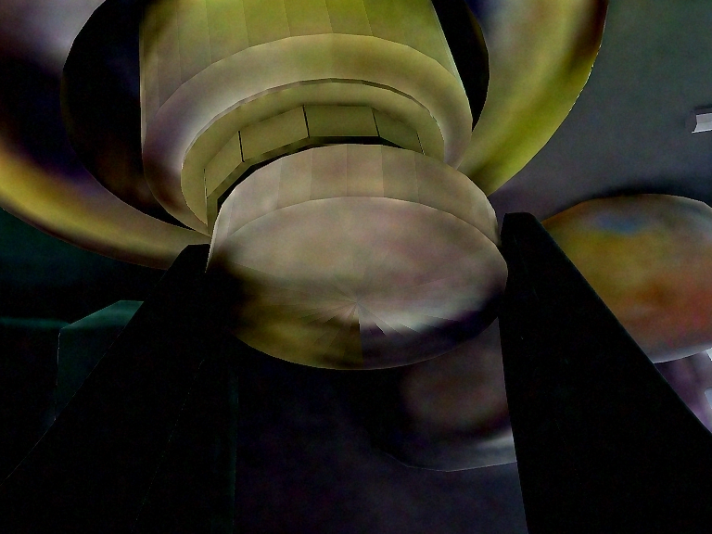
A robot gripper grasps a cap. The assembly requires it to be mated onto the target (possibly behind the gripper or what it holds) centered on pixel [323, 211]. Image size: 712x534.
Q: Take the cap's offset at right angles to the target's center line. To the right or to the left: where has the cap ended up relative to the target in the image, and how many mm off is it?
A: To the right, 3.5 mm
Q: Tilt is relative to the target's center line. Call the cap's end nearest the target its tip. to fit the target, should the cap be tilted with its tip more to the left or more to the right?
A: left
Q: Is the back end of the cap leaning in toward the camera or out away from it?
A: toward
